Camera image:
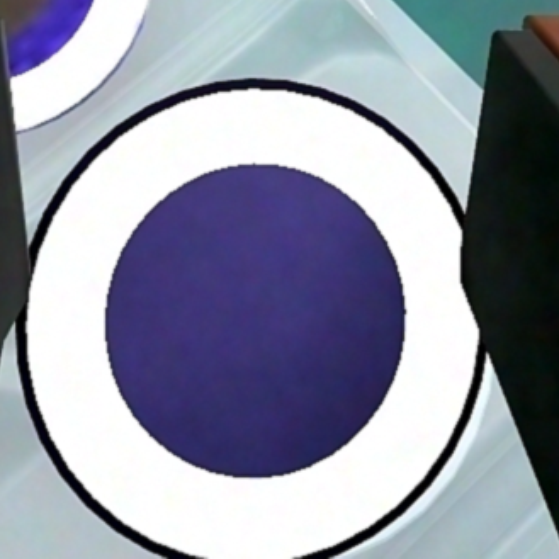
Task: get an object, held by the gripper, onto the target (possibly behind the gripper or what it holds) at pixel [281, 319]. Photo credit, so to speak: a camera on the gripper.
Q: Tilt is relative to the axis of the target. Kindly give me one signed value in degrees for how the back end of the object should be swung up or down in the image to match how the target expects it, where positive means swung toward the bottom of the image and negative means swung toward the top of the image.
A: -14°
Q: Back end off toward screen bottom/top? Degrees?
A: Toward screen bottom, 14°
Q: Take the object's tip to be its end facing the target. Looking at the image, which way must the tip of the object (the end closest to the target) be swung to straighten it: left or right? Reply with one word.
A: right
